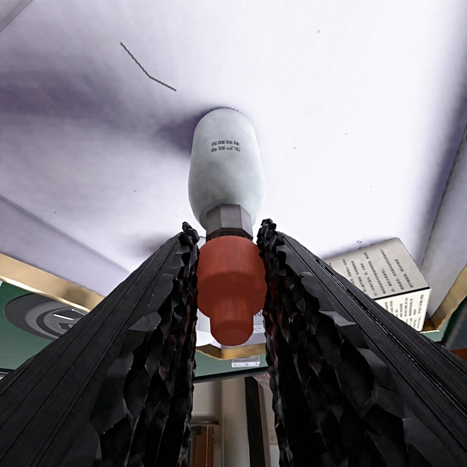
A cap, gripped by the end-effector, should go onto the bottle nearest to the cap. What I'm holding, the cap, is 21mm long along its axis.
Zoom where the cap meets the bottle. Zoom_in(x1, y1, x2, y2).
zoom_in(100, 190, 320, 410)
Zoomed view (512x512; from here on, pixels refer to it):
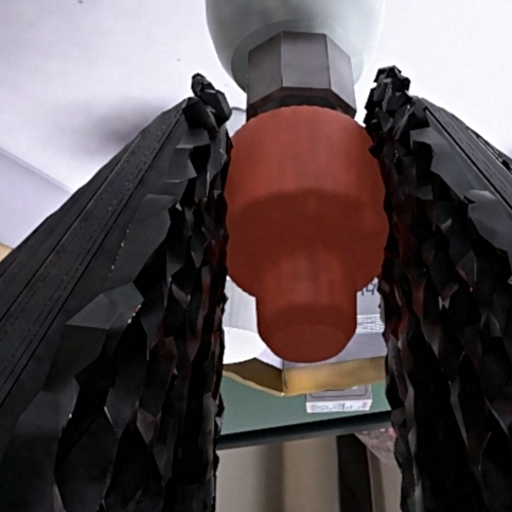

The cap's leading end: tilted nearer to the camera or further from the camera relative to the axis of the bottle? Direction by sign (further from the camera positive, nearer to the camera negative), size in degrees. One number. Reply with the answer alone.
+12

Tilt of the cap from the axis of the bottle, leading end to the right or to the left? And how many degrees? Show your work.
Leading end at (301, 168)
20 mm back along its center line: (307, 333)
If it were straight, that would be at (306, 352)
The difference has a component of 1.5 px to the right
At about 11.11 px/mm, that's 1.5 / 11.11 = 0.1 mm
Its rear end leans asin(0.1 / 20) = 0° that way
So: 0°

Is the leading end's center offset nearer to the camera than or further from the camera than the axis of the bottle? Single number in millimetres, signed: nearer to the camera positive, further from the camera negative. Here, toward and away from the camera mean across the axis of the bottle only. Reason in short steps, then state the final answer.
Leading end at (301, 168), bottle at (299, 122)
Gap along the axis ≈ 6.5 mm
Pushed straight on, it lands at (300, 123)
Its miss has a component of 1.2 px further from the camera
Scale that way ≈ 4.86 px/mm
Offset = 1.2 / 4.86 = 0.2 mm
So: -0.2

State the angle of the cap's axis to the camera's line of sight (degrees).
45

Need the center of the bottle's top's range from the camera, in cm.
6.6 cm

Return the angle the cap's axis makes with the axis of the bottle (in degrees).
12
